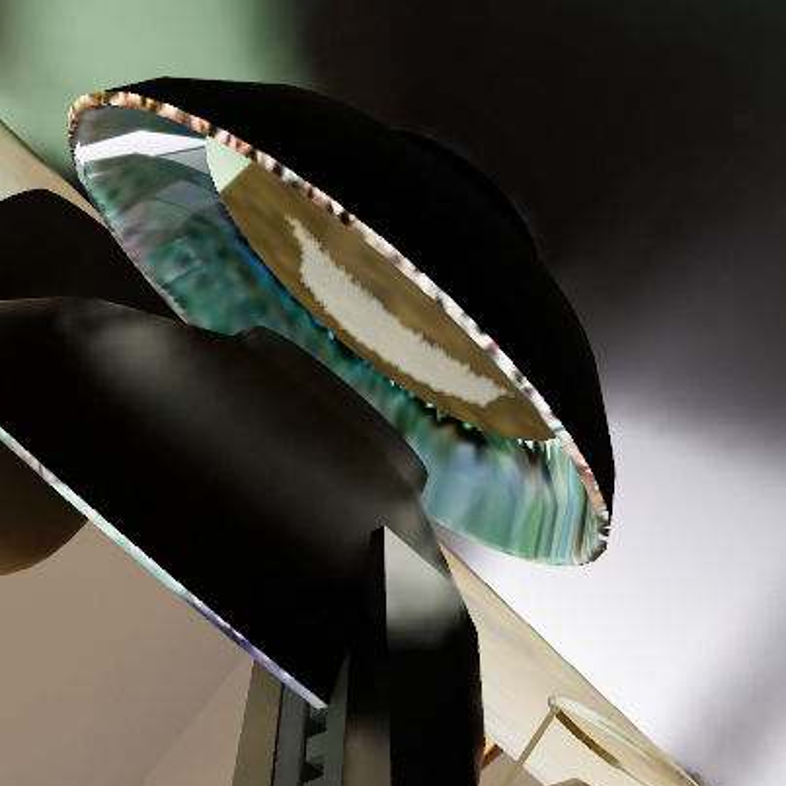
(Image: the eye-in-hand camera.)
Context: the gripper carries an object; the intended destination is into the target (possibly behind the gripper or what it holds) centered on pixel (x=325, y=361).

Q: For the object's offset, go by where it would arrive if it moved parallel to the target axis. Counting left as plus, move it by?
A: 4.7 mm

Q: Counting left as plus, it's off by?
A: -4.7 mm

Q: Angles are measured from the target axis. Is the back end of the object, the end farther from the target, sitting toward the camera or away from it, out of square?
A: Away from it

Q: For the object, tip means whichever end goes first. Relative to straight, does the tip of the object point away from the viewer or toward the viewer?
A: toward

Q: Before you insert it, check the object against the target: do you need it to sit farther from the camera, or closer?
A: Farther

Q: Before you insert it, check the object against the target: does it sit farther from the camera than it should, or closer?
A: Closer

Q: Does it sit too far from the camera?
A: No.
